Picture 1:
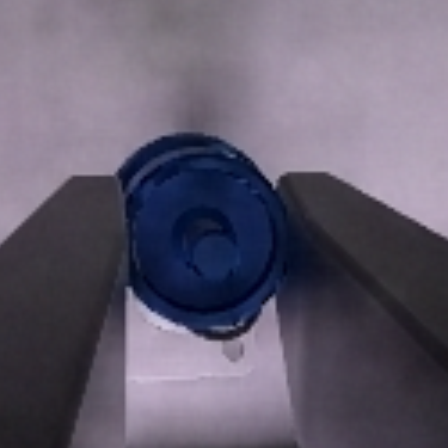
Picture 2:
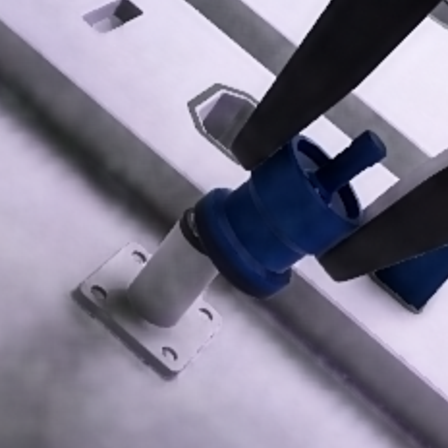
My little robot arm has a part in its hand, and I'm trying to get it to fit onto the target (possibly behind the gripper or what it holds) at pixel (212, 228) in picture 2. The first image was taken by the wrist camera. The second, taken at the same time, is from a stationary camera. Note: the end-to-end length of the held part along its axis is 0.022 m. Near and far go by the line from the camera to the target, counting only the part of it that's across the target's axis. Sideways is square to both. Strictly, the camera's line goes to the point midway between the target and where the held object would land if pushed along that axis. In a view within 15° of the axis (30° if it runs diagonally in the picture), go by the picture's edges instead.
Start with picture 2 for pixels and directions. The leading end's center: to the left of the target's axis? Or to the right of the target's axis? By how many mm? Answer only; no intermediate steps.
3.7 mm right

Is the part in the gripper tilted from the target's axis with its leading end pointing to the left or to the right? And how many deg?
13 deg left

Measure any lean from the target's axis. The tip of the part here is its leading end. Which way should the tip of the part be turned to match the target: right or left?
Right

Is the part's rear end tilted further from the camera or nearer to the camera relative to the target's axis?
Further

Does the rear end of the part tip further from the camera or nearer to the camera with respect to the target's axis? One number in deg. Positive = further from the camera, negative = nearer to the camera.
7

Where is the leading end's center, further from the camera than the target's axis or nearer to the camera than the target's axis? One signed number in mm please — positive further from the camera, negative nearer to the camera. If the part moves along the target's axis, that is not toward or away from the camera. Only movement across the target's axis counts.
-7.3

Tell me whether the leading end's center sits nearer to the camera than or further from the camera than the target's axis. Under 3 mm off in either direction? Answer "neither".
Nearer
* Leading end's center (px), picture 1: (187, 216)
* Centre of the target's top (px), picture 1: (221, 294)
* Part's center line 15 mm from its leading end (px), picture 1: (205, 241)
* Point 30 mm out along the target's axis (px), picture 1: (364, 313)
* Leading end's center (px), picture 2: (232, 250)
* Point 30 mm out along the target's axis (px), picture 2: (356, 46)
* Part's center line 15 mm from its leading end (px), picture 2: (329, 177)
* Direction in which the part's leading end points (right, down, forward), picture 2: [-0.68, 0.52, 0.51]
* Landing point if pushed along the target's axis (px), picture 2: (216, 270)
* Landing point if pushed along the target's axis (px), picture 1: (175, 216)
